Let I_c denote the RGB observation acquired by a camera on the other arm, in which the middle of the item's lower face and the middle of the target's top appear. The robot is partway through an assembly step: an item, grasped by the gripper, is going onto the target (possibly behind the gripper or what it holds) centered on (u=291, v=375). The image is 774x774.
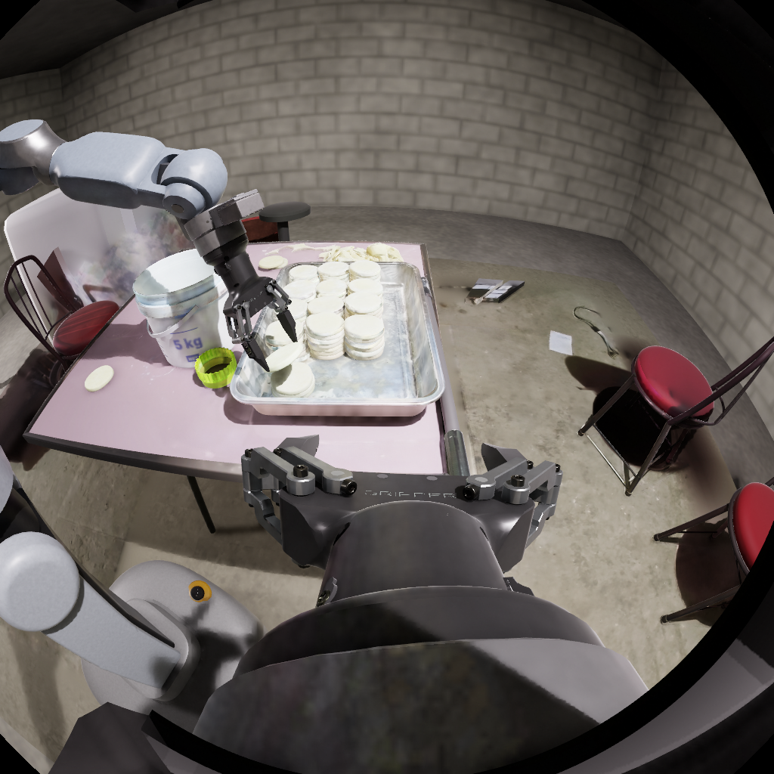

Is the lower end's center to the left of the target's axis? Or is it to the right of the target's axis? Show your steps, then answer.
Lower end at (283, 359), target at (291, 375)
Gap along the axis ≈ 41.1 mm
Pushed straight on, it lands at (287, 378)
Its miss has a component of 4.5 px left
Scale that way ≈ 0.6 px/mm
Offset = 4.5 / 0.6 = 7.5 mm
=> left

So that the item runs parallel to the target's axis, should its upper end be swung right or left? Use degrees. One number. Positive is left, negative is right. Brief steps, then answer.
Lower end at (283, 359)
10 mm back along its center line: (280, 354)
If it were straight, that would be at (282, 354)
The difference has a component of 2.1 px left
At about 0.63 px/mm, that's 2.1 / 0.63 = 3.3 mm
Its upper end leans asin(3.3 / 10) = 19° that way, so its lower end points right
=> -19

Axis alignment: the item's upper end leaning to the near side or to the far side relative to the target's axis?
far side
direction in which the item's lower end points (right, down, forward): [0.39, 0.78, 0.49]
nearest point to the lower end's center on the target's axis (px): (287, 356)
